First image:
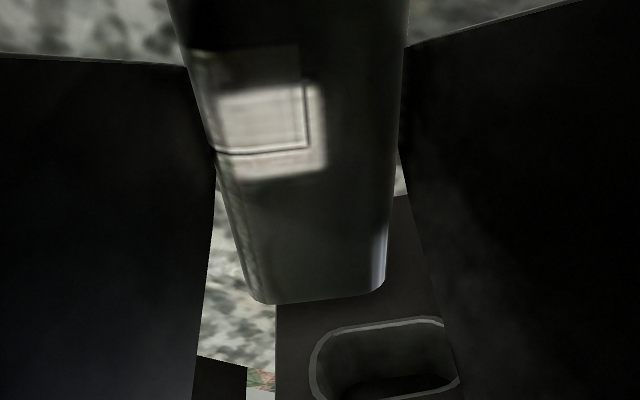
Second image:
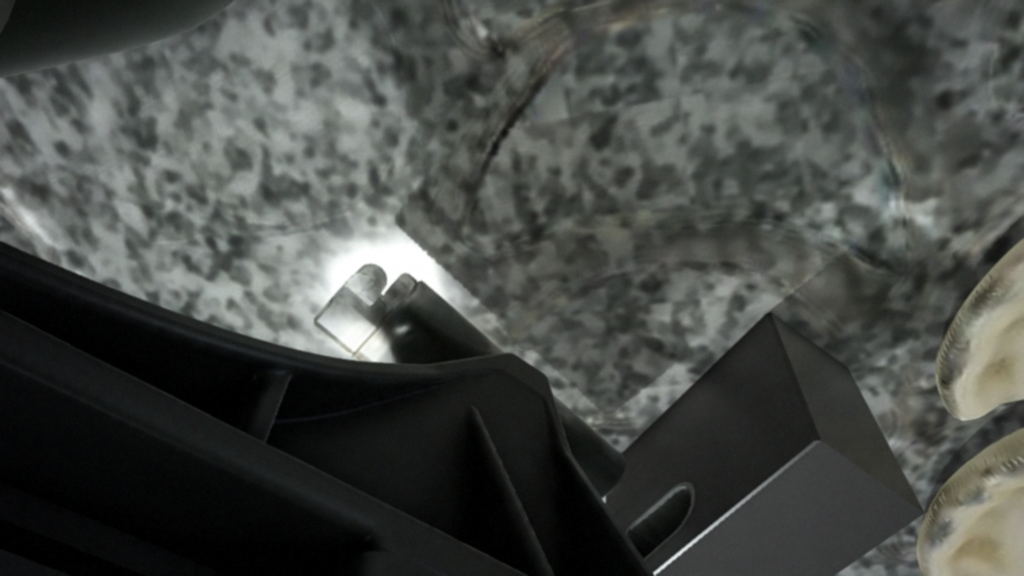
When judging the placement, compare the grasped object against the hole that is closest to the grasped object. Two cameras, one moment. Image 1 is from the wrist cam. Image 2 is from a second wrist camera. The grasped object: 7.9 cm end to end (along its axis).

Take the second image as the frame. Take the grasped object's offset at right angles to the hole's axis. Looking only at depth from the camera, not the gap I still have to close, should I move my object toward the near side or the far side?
Toward the near side.

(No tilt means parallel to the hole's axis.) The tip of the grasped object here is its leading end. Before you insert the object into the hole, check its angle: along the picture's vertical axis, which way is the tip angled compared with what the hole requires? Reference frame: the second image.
Down

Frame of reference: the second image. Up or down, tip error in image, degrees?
Down 6°

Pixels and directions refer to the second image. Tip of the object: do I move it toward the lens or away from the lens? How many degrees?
Toward the lens, 5°

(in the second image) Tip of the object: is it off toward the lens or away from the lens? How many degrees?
Away from the lens, 5°

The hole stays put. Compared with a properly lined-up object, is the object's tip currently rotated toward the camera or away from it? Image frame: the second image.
The tip is rotated 5° away from the camera.
